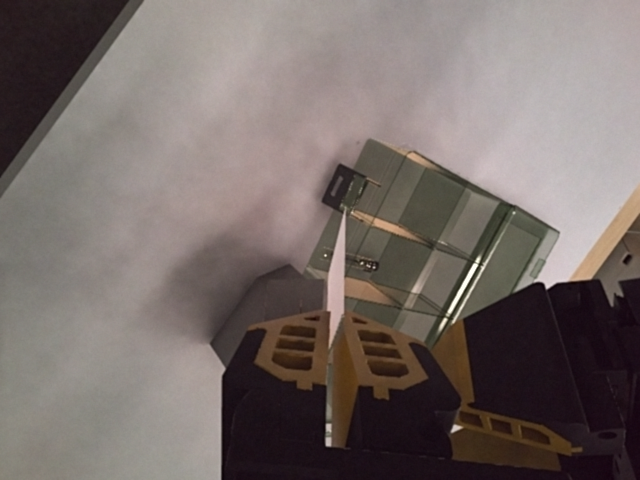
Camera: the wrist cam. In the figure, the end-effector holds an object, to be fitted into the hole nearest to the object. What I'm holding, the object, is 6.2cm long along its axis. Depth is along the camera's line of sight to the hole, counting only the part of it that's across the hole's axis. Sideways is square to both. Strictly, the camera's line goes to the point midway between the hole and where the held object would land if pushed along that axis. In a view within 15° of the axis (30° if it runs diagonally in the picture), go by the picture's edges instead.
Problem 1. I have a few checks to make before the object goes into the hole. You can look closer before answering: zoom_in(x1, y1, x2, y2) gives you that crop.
zoom_in(210, 240, 440, 470)
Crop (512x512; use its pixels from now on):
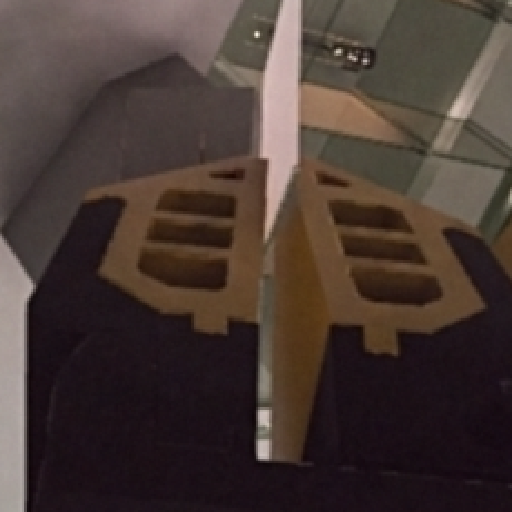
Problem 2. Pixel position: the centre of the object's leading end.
(262, 171)
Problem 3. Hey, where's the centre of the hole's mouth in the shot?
(202, 216)
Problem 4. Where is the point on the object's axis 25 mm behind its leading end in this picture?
(275, 126)
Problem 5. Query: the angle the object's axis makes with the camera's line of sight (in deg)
19
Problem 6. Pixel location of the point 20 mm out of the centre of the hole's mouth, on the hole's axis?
(187, 184)
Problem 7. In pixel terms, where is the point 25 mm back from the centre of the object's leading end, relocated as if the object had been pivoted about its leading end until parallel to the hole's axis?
(245, 120)
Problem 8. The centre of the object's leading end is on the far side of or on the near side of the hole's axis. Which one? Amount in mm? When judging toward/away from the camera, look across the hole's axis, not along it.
8 mm to the near side
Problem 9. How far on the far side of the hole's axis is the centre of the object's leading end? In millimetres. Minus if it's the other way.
-8
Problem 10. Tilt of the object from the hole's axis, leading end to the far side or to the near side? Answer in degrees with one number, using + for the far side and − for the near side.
7
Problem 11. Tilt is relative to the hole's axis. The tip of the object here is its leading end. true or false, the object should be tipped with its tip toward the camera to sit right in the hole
true
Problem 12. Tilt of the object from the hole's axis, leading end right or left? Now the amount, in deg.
10° left
